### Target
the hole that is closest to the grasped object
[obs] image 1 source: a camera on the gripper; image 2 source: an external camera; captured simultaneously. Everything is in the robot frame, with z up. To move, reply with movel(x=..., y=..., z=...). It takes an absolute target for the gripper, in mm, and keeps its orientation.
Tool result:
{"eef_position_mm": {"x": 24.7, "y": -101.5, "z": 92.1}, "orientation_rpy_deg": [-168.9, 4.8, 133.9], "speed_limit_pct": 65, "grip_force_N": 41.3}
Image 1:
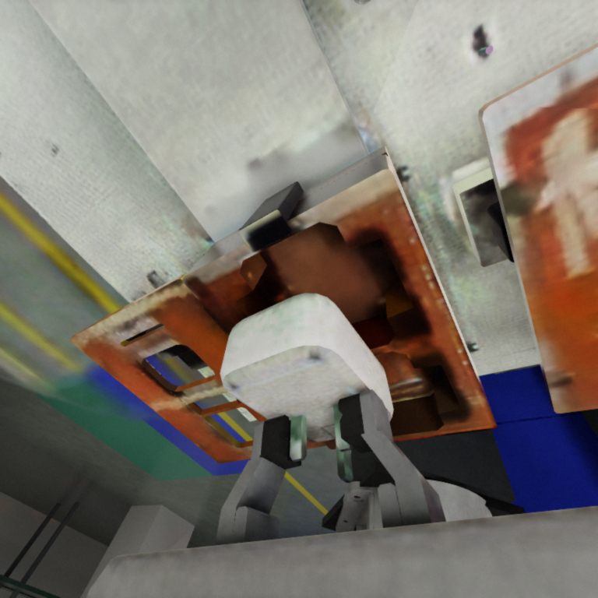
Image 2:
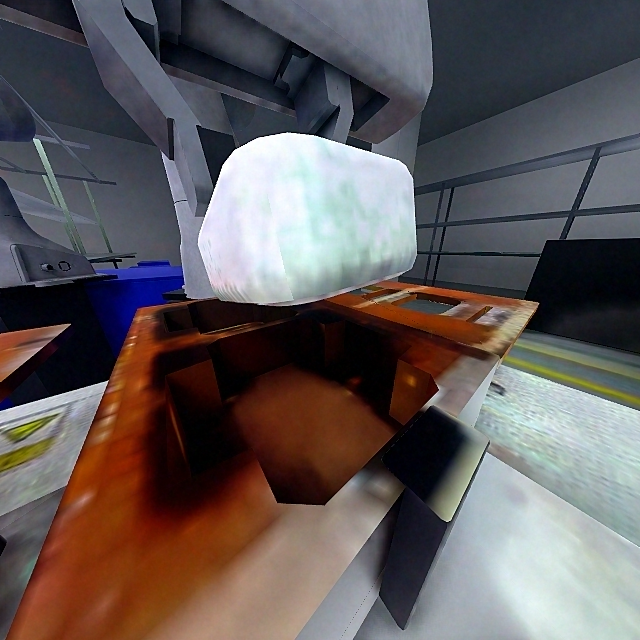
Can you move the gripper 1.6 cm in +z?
movel(x=24.7, y=-101.5, z=108.1)
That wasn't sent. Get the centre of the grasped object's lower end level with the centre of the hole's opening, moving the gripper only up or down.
movel(x=24.7, y=-101.5, z=65.2)
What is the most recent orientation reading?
[-168.9, 4.8, 133.9]
